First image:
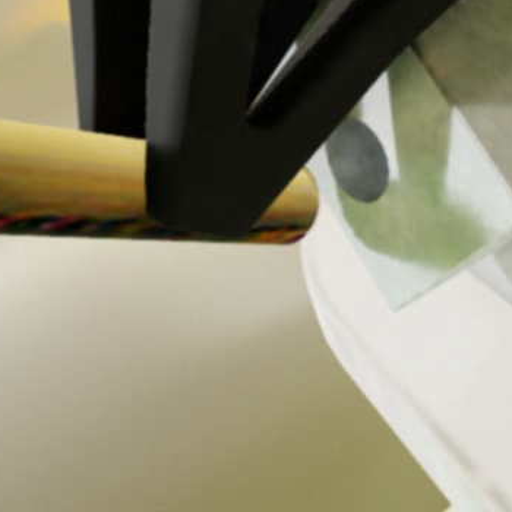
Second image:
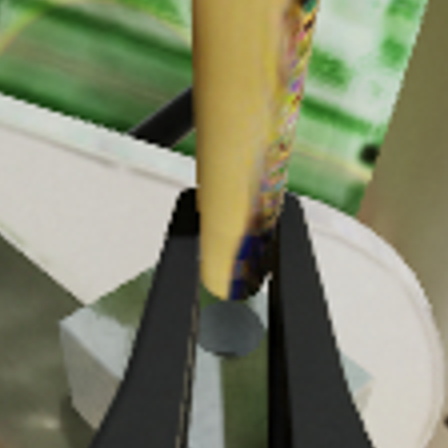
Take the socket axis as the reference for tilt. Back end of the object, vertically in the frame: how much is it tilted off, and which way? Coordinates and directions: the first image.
20.0°, up
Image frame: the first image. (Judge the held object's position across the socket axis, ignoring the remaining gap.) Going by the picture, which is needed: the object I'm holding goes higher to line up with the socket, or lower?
higher
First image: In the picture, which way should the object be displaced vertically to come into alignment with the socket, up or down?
Up
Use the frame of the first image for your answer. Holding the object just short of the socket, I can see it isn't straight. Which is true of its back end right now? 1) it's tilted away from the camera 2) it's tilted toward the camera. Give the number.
2
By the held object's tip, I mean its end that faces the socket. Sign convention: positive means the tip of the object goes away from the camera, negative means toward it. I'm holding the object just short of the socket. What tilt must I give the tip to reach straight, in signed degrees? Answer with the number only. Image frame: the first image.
-13.5
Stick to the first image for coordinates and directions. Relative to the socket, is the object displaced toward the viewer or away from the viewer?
Away from the viewer
